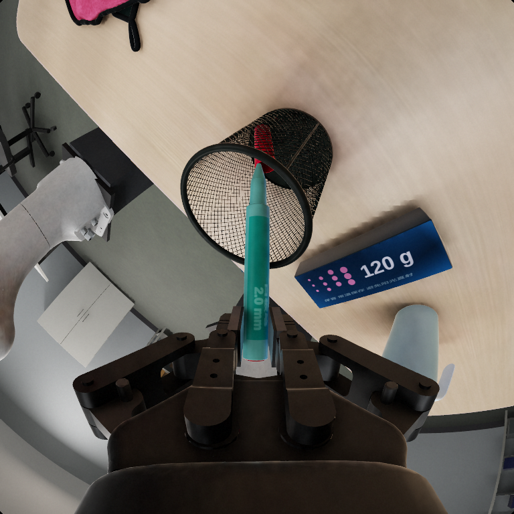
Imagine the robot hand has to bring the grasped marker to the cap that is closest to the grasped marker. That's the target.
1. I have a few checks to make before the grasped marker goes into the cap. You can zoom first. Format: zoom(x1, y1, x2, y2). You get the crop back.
zoom(200, 110, 300, 210)
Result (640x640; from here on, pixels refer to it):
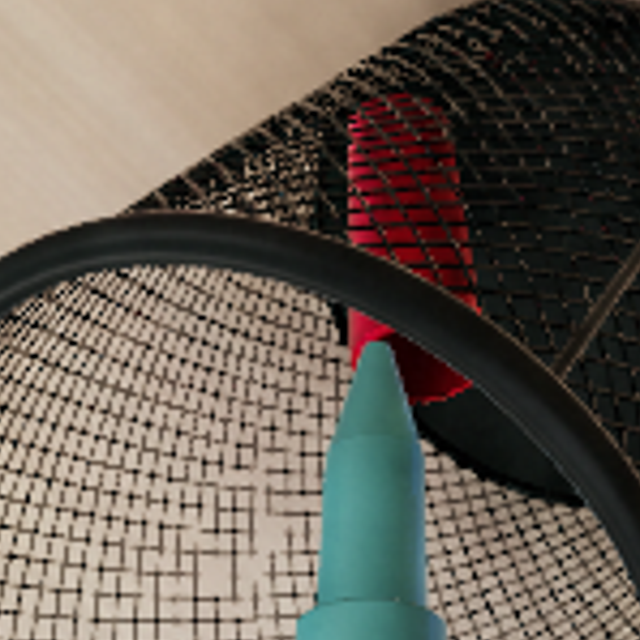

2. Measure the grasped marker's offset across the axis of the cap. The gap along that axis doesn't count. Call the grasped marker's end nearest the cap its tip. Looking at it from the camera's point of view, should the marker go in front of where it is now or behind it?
behind

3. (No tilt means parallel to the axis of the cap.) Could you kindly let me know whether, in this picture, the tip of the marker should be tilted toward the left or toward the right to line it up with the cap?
The tip should be tilted toward the left.

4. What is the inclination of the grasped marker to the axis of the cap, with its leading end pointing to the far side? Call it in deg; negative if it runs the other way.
-8

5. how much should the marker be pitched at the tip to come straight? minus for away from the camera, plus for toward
-8°

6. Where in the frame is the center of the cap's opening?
[418, 364]

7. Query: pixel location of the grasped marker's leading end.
[376, 345]

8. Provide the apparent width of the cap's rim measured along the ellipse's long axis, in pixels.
114

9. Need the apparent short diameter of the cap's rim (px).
70

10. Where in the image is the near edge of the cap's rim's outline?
[416, 327]

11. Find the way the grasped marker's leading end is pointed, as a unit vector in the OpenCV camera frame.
[0.02, -0.98, 0.19]

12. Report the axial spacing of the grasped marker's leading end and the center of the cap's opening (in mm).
4.8

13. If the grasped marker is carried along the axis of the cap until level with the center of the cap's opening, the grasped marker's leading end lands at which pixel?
[374, 315]
